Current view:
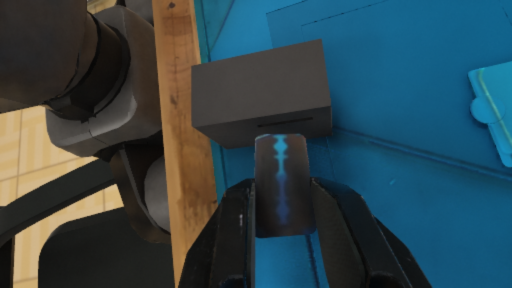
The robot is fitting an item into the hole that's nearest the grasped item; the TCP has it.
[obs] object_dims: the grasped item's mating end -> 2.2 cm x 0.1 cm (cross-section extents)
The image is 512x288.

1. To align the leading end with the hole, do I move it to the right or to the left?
Right

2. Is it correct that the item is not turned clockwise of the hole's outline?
No

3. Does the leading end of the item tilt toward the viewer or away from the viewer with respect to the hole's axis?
Away

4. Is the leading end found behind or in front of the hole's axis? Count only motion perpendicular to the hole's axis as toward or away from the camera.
In front

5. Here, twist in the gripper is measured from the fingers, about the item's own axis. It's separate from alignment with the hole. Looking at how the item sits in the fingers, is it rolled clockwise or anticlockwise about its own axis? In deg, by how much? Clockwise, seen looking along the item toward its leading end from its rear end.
0.7 degrees anticlockwise
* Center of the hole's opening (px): (284, 122)
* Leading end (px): (280, 134)
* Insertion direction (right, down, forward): [-0.06, -0.96, 0.28]
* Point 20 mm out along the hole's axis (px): (289, 167)
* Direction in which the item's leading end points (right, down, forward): [0.00, -0.91, 0.42]
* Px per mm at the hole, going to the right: 2.3
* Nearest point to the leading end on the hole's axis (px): (286, 137)
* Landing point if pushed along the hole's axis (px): (278, 118)
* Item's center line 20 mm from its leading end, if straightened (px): (284, 182)
